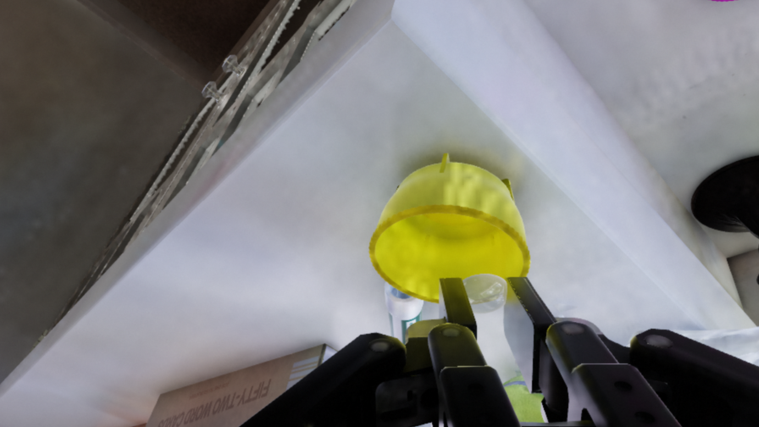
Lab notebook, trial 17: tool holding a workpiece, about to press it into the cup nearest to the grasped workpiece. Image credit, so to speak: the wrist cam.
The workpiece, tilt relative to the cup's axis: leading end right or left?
Left
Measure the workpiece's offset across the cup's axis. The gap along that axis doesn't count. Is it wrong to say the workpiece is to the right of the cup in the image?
No
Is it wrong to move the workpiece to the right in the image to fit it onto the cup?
Yes
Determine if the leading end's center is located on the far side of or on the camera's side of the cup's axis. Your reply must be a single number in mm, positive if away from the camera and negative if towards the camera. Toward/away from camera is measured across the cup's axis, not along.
-2.6
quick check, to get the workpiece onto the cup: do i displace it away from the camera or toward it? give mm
away from the camera, 2.6 mm
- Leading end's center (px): (480,287)
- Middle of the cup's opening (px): (447,263)
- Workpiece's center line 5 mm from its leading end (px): (482,299)
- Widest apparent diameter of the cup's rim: 149 px
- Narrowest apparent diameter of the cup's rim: 87 px
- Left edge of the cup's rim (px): (375,256)
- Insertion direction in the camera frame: [0.17, -0.76, 0.62]
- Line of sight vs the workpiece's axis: 56.4 degrees
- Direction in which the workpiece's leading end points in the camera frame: [0.00, -0.76, 0.65]
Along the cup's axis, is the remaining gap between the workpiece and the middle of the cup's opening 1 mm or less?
No
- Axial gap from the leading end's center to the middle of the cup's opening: 11.0 mm
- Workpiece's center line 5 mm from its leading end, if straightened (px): (480,299)
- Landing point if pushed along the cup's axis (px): (482,262)
